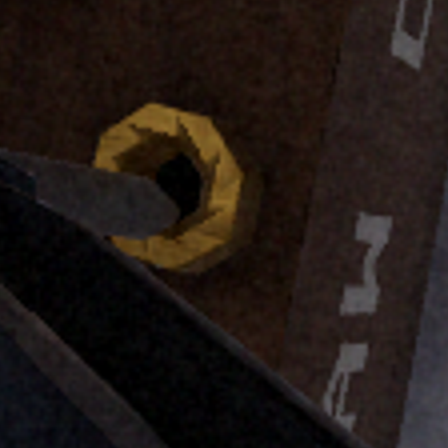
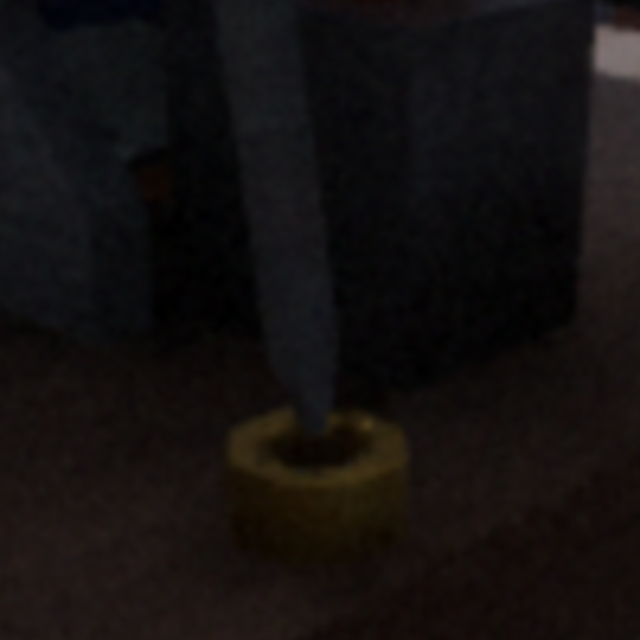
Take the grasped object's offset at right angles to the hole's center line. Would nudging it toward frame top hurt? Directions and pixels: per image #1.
No
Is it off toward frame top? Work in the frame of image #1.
No
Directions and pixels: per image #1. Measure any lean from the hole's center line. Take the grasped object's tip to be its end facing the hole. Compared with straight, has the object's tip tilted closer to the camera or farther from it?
Closer to the camera.
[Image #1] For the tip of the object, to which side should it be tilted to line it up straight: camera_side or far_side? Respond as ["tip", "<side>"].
["tip", "far_side"]
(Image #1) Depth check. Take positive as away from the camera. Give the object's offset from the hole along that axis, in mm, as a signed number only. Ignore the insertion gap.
-1.8
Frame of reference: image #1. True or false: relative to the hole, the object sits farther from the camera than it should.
False
